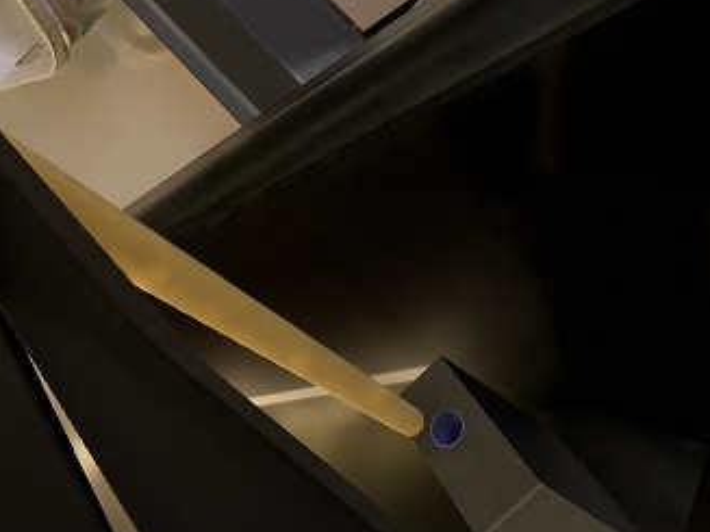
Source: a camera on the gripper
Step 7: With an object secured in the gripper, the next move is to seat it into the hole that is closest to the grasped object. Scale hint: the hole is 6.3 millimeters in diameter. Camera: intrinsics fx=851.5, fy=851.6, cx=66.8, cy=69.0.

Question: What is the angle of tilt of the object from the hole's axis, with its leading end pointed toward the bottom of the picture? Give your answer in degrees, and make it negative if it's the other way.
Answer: 0
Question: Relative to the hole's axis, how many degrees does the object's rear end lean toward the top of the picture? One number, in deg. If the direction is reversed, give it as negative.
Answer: 0
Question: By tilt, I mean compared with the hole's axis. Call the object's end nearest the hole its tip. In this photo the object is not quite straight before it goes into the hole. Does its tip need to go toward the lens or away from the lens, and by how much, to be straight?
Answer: Toward the lens, 20°
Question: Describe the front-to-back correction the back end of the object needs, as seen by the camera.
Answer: Leaning away from the camera
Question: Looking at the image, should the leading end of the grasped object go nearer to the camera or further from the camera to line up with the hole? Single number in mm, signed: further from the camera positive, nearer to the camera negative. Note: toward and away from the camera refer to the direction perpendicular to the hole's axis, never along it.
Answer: -4
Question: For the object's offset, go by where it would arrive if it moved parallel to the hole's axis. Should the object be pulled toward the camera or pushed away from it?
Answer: pulled
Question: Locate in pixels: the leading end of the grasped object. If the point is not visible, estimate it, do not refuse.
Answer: (411, 422)
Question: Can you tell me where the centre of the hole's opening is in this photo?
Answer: (446, 428)
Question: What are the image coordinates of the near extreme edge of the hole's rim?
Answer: (460, 436)
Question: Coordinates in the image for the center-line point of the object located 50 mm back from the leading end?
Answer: (285, 344)
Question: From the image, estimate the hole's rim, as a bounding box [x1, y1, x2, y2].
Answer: [431, 411, 462, 445]
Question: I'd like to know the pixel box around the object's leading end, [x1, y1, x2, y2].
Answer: [397, 407, 425, 437]
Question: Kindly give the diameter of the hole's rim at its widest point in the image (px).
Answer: 35 px
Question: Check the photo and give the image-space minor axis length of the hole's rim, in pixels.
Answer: 30 px
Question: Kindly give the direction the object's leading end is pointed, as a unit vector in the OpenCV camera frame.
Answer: [0.62, 0.48, 0.61]
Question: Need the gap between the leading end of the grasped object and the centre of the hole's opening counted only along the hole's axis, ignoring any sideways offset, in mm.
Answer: 4 mm
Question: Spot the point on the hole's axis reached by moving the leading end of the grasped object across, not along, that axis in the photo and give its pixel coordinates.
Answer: (431, 418)
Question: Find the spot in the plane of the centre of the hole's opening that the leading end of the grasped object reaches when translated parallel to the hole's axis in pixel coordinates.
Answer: (426, 431)
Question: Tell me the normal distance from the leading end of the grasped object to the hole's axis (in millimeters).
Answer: 4 mm
